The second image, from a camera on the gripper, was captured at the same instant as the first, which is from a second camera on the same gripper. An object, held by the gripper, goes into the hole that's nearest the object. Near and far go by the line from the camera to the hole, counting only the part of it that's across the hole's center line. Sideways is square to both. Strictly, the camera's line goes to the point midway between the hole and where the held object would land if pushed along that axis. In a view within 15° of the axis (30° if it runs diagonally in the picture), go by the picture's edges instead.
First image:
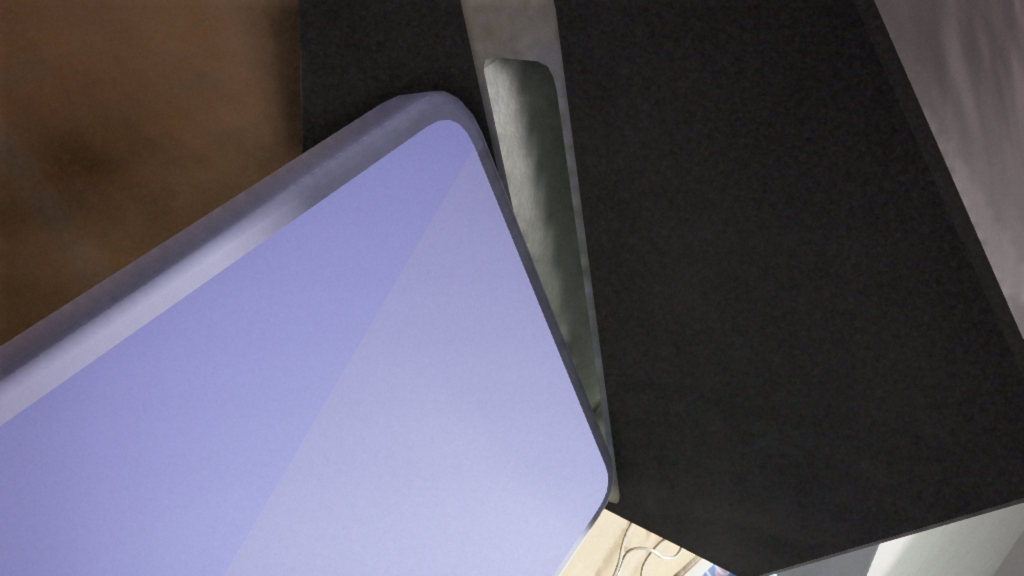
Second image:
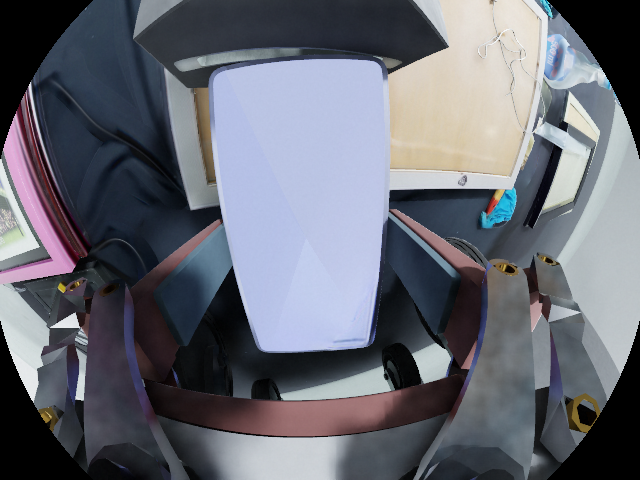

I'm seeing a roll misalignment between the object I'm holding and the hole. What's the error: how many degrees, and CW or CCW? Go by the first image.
12.1° CCW

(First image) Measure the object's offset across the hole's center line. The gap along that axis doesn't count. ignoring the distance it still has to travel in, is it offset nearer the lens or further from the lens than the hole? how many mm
further from the lens, 3.3 mm

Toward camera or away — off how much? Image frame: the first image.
3.3 mm away from the camera.

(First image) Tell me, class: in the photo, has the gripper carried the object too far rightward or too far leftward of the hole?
It has carried it too far leftward.

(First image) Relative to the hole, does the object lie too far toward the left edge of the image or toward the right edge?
It lies too far toward the left edge.
